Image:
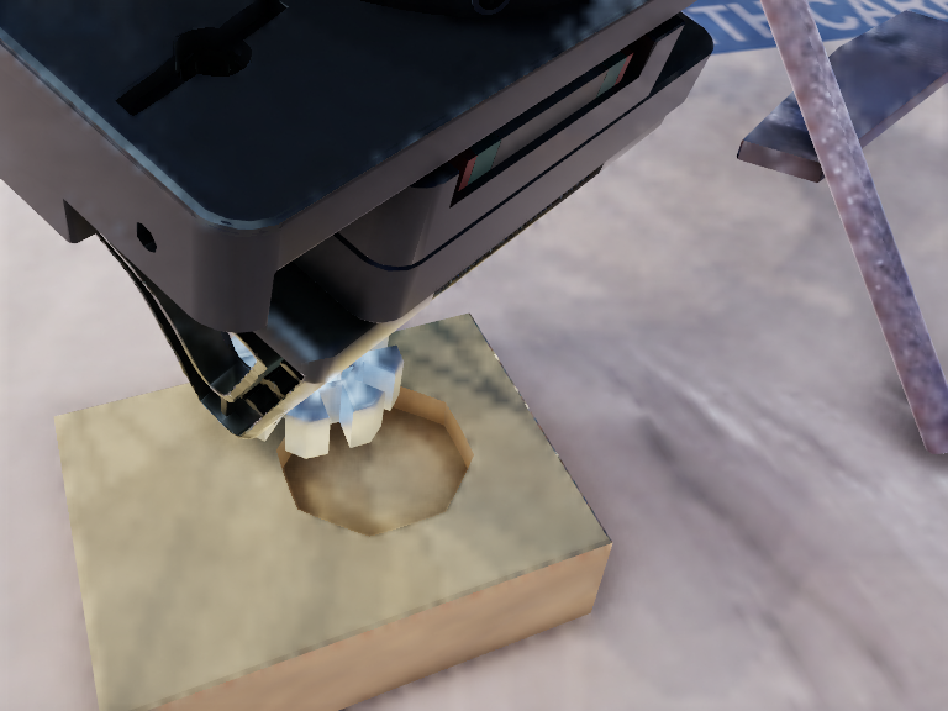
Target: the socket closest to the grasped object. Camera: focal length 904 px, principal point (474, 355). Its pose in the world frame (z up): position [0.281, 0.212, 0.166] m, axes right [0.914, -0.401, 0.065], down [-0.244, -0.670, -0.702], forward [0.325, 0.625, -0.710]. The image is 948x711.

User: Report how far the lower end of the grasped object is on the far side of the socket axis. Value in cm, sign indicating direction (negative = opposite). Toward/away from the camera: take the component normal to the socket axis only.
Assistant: 1.32

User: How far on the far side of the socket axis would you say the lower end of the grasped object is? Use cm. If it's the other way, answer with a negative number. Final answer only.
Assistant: 1.32

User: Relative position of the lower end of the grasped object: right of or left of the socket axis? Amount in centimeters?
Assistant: Left, 1.11 cm

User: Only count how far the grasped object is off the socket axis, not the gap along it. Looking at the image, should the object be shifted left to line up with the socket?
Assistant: No

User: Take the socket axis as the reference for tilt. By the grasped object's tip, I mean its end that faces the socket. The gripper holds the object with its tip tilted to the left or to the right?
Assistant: The tip is tilted to the left.

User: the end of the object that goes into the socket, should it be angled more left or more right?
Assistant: right

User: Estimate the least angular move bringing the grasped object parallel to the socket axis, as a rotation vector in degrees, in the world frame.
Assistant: [-6, -3, 0]

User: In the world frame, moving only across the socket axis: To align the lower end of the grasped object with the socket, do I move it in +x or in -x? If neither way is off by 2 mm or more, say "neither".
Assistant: +x

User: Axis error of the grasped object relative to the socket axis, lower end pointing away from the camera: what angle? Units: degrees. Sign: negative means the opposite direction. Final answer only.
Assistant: 5

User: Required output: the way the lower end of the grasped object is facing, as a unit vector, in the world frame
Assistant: [-0.06, 0.10, -0.99]

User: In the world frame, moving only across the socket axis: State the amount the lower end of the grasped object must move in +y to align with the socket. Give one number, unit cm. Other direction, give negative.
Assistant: -1.57

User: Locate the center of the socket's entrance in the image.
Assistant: (375, 452)

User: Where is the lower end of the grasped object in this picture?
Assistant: (314, 390)

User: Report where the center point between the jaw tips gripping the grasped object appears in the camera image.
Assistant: (300, 361)

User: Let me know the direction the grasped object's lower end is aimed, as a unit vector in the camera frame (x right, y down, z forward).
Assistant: [-0.15, 0.65, 0.75]

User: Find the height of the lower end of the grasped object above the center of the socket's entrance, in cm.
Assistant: 0.41 cm

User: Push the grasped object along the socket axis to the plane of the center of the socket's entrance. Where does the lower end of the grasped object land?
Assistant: (316, 404)
